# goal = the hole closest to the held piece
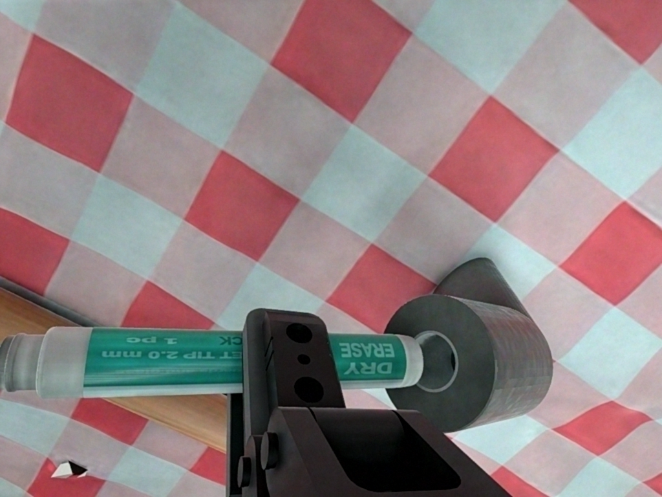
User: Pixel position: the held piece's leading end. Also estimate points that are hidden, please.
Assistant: (411, 360)
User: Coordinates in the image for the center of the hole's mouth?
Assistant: (430, 360)
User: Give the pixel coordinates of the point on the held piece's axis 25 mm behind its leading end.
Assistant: (340, 360)
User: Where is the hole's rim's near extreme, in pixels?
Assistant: (455, 360)
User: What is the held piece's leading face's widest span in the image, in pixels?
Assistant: 50 px
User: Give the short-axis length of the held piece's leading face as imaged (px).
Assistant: 27 px
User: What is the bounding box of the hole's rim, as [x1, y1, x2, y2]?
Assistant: [408, 333, 455, 389]
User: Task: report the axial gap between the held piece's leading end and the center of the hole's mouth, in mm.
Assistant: 4 mm
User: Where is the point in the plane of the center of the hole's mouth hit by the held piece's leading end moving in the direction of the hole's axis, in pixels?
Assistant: (418, 360)
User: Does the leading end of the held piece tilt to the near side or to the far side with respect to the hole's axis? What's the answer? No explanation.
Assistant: near side
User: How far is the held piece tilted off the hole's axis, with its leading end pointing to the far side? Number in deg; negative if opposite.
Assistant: -22
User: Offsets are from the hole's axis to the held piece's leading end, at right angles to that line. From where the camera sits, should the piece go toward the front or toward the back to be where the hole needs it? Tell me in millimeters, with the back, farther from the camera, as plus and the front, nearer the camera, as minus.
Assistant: -5 mm
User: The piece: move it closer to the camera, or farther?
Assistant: Closer
